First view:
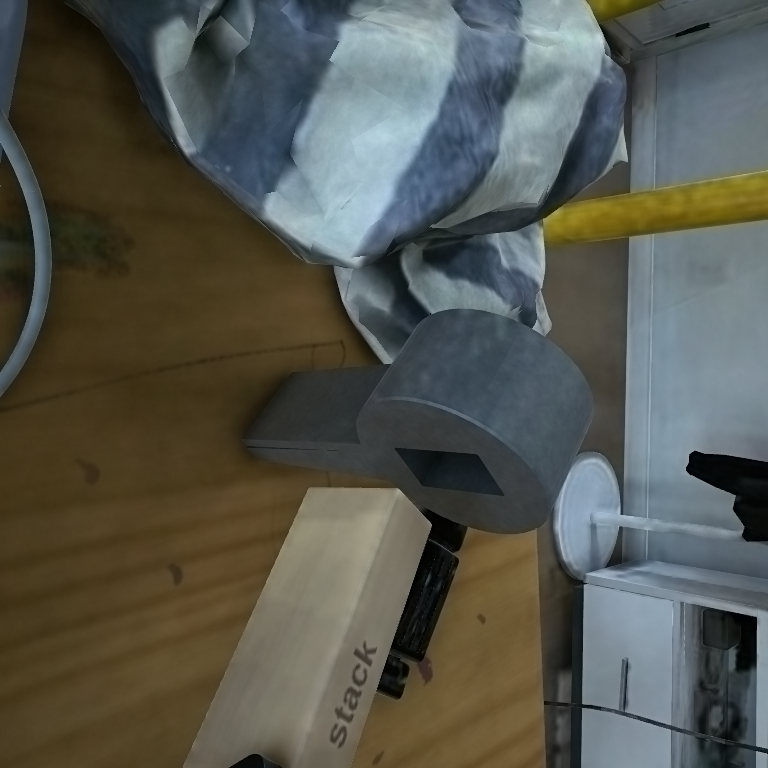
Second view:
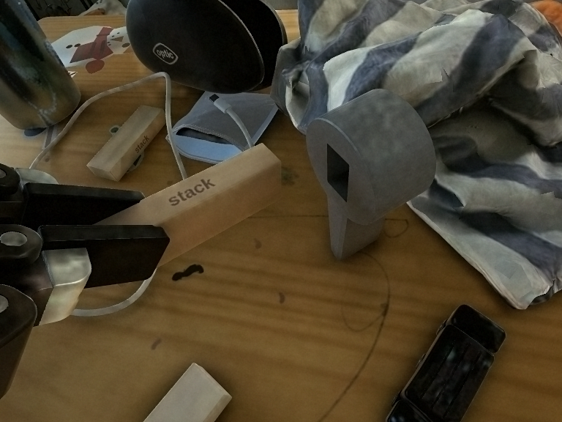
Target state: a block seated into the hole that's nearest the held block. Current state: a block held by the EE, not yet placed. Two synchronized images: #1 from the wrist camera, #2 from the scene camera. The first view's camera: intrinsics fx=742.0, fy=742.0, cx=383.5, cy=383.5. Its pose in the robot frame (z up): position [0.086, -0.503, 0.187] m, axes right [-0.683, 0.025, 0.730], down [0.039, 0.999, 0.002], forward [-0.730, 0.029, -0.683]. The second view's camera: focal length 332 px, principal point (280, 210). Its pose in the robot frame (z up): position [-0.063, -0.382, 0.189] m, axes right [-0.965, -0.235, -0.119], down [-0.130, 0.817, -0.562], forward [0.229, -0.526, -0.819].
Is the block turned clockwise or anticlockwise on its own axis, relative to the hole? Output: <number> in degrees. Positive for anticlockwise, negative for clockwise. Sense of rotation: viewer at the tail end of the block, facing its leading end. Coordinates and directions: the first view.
-2

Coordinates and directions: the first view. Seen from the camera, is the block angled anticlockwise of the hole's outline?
No

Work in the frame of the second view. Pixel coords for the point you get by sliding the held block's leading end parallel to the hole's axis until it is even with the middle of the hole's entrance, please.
(315, 149)

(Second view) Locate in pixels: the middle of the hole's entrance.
(337, 174)

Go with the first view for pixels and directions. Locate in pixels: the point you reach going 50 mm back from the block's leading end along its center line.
(270, 755)

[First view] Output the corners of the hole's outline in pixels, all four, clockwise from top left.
(393, 447), (477, 454), (505, 496), (422, 486)

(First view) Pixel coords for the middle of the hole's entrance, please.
(448, 471)

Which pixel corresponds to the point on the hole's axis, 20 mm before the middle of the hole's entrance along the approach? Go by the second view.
(297, 195)

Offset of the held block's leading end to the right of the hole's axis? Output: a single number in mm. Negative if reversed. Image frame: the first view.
-11

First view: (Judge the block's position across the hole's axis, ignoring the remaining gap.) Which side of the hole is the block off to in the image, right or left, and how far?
Left, 11 mm

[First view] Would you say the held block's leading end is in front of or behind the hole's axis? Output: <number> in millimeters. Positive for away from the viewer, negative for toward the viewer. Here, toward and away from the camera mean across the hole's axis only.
-13

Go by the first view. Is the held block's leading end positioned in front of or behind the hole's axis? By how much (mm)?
in front, 13 mm

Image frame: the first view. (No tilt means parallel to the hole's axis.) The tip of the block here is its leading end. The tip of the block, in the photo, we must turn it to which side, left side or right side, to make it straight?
right

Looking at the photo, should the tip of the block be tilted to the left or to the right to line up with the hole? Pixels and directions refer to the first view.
To the right.

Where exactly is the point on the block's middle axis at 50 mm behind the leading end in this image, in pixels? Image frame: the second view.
(166, 226)

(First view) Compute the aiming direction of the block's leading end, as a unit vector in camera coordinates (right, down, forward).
[0.33, -0.78, 0.53]

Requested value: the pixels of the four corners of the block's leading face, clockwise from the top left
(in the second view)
(262, 141), (281, 161), (281, 198), (264, 180)

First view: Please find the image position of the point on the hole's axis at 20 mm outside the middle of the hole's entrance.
(409, 541)

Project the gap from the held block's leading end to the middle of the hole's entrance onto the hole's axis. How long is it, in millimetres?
23 mm

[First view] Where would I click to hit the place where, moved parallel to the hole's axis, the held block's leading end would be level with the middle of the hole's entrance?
(418, 423)

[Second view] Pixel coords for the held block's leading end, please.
(272, 171)

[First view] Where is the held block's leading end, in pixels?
(369, 504)

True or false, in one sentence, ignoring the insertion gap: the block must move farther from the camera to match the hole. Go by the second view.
False, it must not move farther from the camera.

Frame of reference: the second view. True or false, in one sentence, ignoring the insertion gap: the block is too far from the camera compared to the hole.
True, it is too far from the camera.
